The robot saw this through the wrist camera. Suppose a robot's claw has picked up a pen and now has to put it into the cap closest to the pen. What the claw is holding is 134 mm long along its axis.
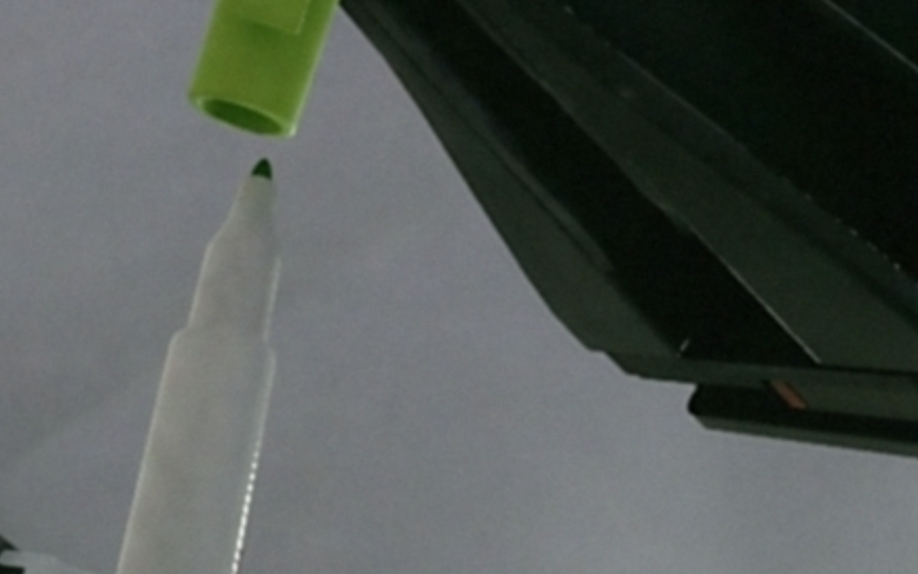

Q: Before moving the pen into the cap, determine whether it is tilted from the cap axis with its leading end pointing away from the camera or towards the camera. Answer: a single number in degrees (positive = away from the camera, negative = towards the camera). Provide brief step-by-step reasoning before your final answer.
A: If it were straight, the pen would be seen about 78° from end-on
It's seen about 52° from end-on
Its tail end leans 78 - 52 = 26° towards the camera, so its leading end points away from the camera
=> +26
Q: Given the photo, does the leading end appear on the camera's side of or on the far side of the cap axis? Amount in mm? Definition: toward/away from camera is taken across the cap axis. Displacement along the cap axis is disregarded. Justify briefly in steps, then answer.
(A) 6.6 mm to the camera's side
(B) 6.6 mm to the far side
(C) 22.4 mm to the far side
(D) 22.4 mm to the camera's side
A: Leading end at [265, 158], cap at [240, 115]
Gap along the axis ≈ 1.9 mm
Pushed straight in, it lands at [270, 141]
Its miss has a component of 14.8 px away from the camera
Scale that way ≈ 2.25 px/mm
Offset = 14.8 / 2.25 = 6.6 mm
=> B
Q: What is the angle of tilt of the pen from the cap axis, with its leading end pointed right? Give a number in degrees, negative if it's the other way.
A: -4
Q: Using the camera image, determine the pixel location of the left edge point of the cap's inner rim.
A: [199, 101]
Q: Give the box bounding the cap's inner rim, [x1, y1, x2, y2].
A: [199, 98, 281, 132]
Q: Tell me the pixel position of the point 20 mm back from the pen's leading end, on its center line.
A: [230, 321]
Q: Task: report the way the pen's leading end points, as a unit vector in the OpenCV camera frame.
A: [0.13, -0.86, 0.49]
